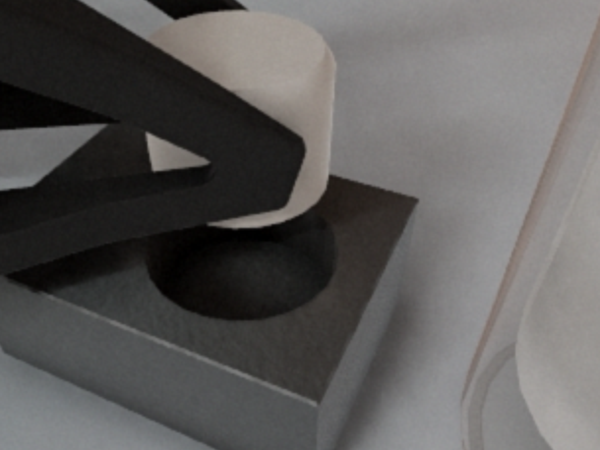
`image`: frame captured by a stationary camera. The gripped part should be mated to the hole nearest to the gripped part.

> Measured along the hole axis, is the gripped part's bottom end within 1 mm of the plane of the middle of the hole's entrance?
no
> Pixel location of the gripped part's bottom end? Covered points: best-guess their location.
[241, 173]
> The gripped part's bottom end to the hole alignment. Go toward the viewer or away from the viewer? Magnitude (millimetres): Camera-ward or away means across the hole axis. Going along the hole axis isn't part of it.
9 mm toward
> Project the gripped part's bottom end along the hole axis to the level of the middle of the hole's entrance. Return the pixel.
[245, 220]
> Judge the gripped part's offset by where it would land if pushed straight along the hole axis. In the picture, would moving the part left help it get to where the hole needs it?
Yes
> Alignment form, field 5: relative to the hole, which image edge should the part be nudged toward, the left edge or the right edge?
Left edge
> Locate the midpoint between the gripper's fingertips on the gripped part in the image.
[293, 123]
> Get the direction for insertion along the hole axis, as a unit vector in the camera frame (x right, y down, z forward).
[0.01, 0.71, 0.71]
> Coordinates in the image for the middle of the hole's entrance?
[241, 248]
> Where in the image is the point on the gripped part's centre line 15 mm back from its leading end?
[236, 112]
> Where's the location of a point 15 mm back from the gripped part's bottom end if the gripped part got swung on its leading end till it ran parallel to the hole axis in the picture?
[236, 113]
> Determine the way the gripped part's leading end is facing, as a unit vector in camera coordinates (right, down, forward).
[0.01, 0.72, 0.70]
